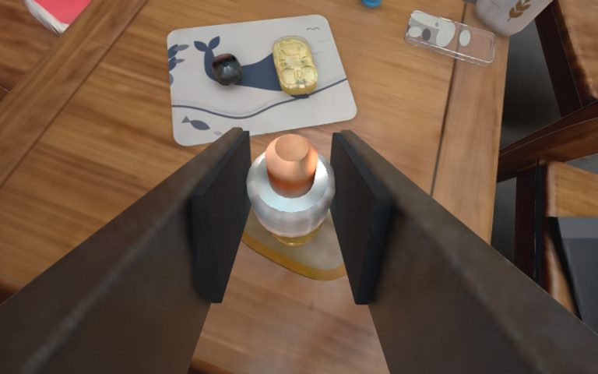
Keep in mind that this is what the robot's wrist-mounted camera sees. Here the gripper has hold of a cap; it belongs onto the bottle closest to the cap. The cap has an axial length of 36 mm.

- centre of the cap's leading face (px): x=291, y=200
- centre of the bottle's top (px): x=295, y=214
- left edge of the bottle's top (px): x=266, y=213
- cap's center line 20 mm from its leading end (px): x=291, y=176
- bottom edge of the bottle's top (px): x=295, y=244
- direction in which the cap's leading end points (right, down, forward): [-0.03, 0.45, 0.89]
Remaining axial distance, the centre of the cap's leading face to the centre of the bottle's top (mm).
Hard to tell when looking along the axis: roughly 0 to 11 mm. A side view would settle it.
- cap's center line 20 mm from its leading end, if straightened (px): x=292, y=185
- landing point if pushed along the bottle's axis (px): x=291, y=204
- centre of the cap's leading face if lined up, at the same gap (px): x=296, y=210
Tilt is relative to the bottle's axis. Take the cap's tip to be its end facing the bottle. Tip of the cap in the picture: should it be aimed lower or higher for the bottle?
higher
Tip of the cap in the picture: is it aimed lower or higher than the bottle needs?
lower
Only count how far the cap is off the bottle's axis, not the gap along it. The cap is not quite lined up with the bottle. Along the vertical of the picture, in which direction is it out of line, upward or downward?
Upward
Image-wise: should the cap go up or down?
Down
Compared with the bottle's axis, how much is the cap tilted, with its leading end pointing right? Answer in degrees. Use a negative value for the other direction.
1.0
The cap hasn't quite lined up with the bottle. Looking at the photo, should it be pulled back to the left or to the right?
It should be pulled back to the right.
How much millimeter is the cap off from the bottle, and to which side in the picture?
2 mm to the left
